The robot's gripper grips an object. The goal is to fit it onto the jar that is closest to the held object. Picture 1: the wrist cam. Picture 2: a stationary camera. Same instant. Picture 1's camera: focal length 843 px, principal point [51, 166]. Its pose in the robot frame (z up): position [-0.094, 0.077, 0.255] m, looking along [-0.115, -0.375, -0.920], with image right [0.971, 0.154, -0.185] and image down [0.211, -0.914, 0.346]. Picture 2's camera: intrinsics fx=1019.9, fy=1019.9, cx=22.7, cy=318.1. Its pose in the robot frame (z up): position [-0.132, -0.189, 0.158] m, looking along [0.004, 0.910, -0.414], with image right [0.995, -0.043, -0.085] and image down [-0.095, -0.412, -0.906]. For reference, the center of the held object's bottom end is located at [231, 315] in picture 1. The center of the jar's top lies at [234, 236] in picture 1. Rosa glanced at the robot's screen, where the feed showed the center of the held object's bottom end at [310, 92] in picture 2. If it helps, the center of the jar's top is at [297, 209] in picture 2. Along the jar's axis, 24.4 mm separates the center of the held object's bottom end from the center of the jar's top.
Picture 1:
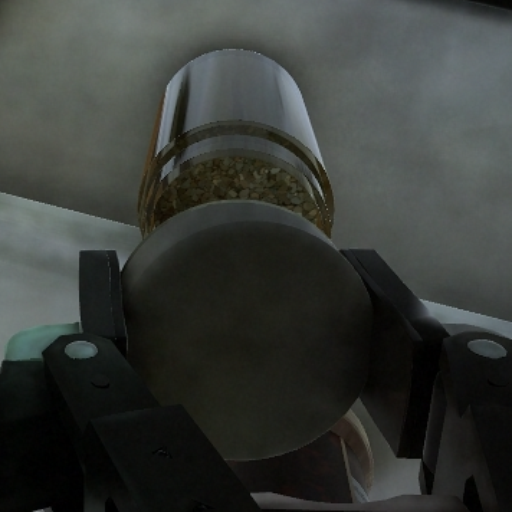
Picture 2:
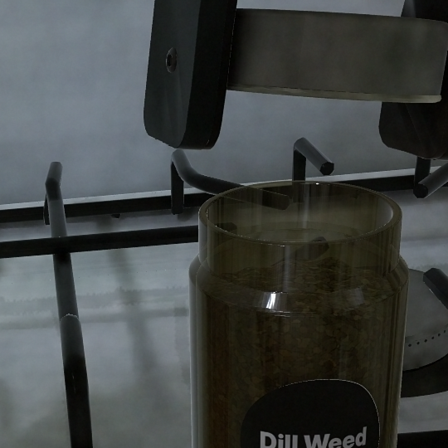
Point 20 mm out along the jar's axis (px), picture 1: [236, 281]
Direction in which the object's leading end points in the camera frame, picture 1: [0.01, -0.23, 0.97]
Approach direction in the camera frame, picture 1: [0.18, -0.35, 0.92]
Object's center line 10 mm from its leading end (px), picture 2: [317, 36]
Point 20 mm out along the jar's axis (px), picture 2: [300, 110]
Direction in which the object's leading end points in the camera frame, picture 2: [-0.06, 0.96, 0.27]
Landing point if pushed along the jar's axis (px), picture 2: [306, 217]
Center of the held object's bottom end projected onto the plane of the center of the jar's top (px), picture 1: [230, 257]
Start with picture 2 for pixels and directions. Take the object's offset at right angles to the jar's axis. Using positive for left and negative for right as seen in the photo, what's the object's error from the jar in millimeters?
-1.7 mm
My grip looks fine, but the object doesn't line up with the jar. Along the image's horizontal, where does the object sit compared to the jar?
To the right of it.
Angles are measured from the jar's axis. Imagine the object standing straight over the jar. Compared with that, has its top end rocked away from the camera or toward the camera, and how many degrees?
Away from the camera, 10.8 degrees.
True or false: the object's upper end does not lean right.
false
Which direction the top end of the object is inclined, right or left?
It is inclined to the right.
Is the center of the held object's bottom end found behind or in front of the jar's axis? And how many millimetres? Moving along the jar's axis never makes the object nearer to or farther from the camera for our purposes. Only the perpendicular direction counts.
4.6 mm in front
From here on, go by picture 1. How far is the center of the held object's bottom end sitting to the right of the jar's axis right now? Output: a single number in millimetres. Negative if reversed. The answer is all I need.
-1.0
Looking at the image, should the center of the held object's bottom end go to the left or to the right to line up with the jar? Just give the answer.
Right
